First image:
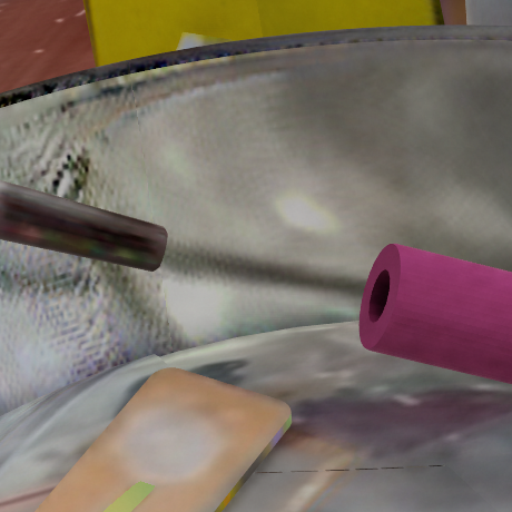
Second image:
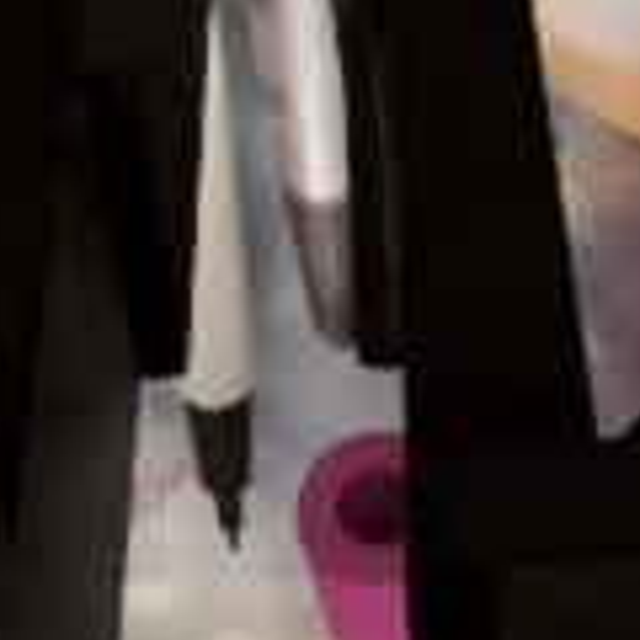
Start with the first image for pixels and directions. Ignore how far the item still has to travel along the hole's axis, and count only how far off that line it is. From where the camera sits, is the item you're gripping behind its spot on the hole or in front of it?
Behind
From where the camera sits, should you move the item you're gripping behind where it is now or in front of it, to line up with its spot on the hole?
In front
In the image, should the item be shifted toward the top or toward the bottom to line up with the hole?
Toward the top
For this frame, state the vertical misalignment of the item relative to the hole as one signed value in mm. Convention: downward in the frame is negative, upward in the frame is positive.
-0.9 mm
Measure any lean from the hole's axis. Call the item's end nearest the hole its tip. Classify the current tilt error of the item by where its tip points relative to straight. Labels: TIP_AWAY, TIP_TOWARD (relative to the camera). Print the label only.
TIP_TOWARD
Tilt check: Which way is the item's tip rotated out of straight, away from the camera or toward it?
The tip is rotated 3° toward the camera.
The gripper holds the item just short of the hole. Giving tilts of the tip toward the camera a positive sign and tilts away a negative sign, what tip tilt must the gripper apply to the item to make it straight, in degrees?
-3°
